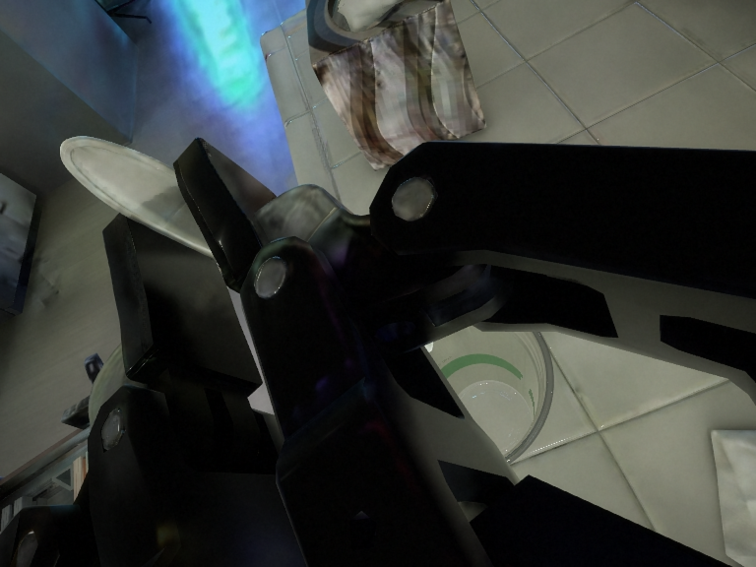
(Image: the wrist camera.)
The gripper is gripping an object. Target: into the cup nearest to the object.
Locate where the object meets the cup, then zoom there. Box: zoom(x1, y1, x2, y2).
zoom(300, 240, 600, 540)
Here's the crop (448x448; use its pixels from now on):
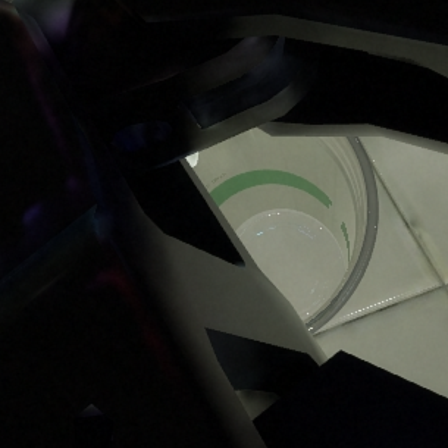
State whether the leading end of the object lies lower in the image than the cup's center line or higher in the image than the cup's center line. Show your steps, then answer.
Leading end at (191, 167), cup at (222, 200)
Gap along the axis ≈ 29.2 mm
Pushed straight in, it lands at (217, 196)
Its miss has a component of 5.0 px up in the image
Scale that way ≈ 2.98 px/mm
Offset = 5.0 / 2.98 = 1.7 mm
Answer: higher
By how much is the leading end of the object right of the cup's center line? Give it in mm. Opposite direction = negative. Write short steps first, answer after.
Leading end at (191, 167), cup at (222, 200)
Gap along the axis ≈ 29.2 mm
Pushed straight in, it lands at (217, 196)
Its miss has a component of 5.1 px left
Scale that way ≈ 3.02 px/mm
Offset = 5.1 / 3.02 = 1.7 mm
Answer: -1.7
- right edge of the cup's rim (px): (366, 183)
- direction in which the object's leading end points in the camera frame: [0.44, 0.33, 0.84]
